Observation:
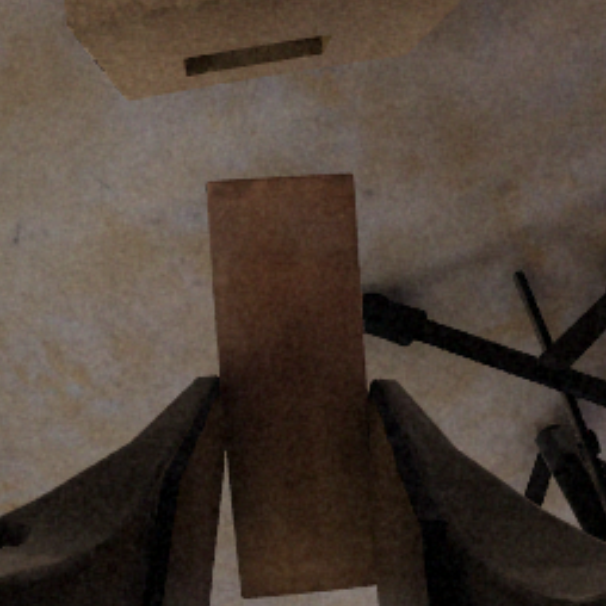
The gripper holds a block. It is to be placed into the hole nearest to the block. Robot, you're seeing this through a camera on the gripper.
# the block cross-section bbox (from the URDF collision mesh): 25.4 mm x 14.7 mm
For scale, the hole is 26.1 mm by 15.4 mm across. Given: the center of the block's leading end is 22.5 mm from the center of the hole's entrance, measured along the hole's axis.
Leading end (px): x=278, y=179
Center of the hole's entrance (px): x=256, y=55
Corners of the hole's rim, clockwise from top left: x=181, y=59, x=333, y=34, x=323, y=53, x=186, y=76
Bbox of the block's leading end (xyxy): [205, 172, 354, 185]
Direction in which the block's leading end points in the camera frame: [-0.06, -1.00, -0.04]
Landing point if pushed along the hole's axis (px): x=256, y=57
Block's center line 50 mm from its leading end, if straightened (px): x=328, y=447

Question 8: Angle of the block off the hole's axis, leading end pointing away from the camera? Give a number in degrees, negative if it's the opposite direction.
0

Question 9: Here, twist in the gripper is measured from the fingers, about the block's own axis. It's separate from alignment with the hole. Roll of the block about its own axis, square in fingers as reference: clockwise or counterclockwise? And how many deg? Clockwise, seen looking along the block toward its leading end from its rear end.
Clockwise, 6°

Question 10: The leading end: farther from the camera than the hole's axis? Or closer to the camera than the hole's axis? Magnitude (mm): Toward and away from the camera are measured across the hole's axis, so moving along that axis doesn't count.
Farther, 1.6 mm

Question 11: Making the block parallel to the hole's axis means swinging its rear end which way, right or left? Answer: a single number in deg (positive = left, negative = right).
-7

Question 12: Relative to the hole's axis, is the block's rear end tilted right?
No
